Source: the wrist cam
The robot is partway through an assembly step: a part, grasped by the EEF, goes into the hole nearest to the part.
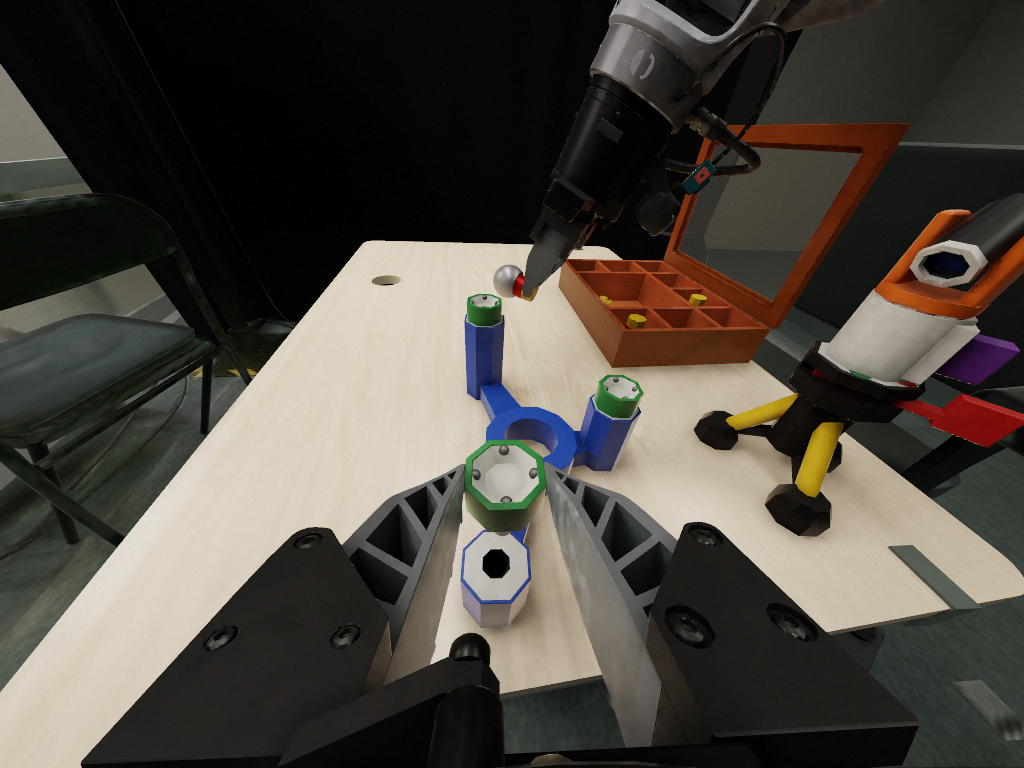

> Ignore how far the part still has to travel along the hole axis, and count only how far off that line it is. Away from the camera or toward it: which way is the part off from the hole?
away
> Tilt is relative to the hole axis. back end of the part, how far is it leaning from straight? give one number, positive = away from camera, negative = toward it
-2°
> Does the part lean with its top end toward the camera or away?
toward
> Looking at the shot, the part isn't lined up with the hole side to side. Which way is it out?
Right
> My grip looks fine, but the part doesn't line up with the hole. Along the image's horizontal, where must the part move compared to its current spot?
To the left of it.
